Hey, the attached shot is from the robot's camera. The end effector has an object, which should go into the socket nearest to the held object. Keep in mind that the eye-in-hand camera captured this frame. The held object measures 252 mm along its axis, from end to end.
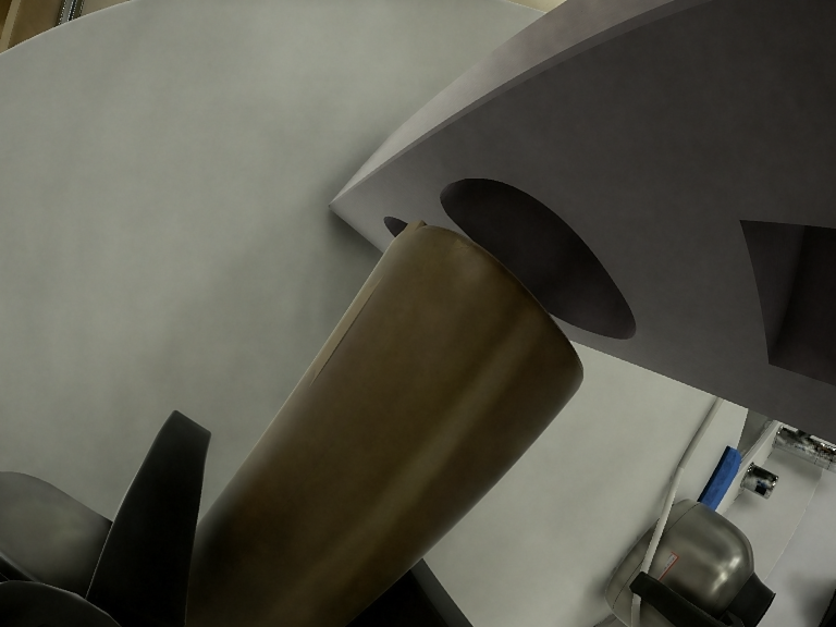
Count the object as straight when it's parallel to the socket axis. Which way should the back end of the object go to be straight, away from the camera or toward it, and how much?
Away from the camera, 4 degrees.

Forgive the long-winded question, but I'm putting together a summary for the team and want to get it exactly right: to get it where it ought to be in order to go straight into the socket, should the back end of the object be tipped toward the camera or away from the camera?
Away

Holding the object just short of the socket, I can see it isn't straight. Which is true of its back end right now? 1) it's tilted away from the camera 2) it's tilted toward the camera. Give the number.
2

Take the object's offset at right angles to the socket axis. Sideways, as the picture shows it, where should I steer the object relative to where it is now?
Further right

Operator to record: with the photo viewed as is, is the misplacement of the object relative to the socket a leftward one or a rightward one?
Leftward
